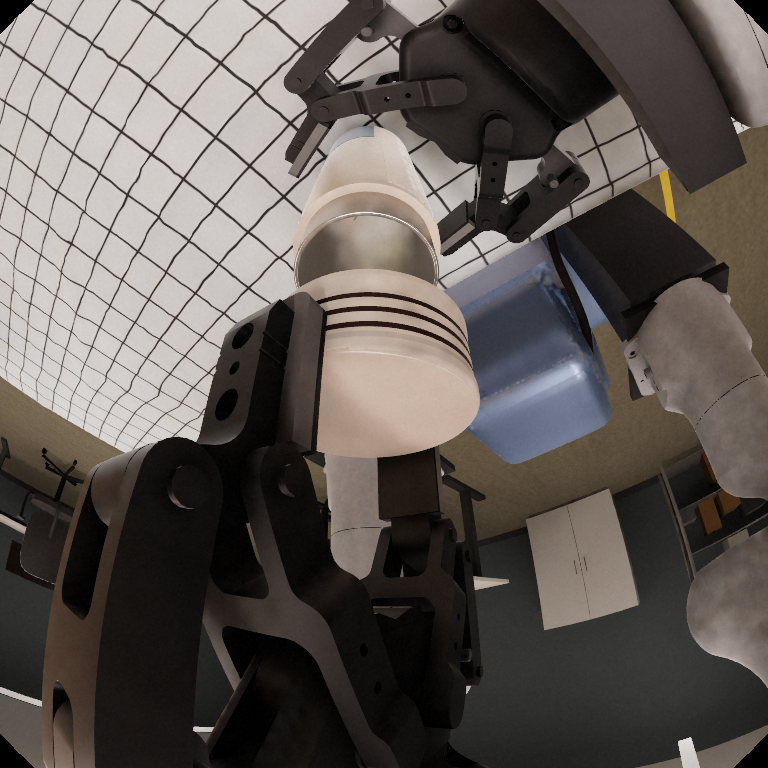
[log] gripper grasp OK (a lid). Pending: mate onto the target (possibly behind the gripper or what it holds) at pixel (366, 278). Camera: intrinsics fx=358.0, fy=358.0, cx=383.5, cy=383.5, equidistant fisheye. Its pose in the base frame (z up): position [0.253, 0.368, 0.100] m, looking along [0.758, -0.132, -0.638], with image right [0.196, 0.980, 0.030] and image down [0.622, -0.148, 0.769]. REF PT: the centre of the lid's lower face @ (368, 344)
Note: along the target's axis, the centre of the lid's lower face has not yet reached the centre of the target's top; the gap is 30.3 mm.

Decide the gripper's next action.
Tilt the lid's back end 7° nearer to the camera, pivoting on its leading end. Move the lid 1 mm to the left and 6 mm nearer to the camera. Then guide it straight on.
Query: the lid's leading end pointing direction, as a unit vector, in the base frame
[-0.12, 0.03, -0.99]
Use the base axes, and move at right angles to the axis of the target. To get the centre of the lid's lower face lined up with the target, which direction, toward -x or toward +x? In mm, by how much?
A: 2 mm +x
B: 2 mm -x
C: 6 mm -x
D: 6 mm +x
C
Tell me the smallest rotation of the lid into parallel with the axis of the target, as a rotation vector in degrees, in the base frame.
[-2, -7, 0]
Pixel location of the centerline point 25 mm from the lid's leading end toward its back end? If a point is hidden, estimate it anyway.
(368, 413)
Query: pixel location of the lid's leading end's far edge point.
(368, 394)
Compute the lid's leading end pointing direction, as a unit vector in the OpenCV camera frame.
[-0.02, -0.84, 0.54]
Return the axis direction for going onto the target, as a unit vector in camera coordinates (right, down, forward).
[-0.03, -0.77, 0.64]
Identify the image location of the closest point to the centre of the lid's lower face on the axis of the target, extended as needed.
(365, 332)
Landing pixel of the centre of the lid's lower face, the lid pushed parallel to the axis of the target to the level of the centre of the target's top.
(368, 290)
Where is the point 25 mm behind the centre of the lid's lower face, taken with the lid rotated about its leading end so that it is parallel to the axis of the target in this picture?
(369, 407)
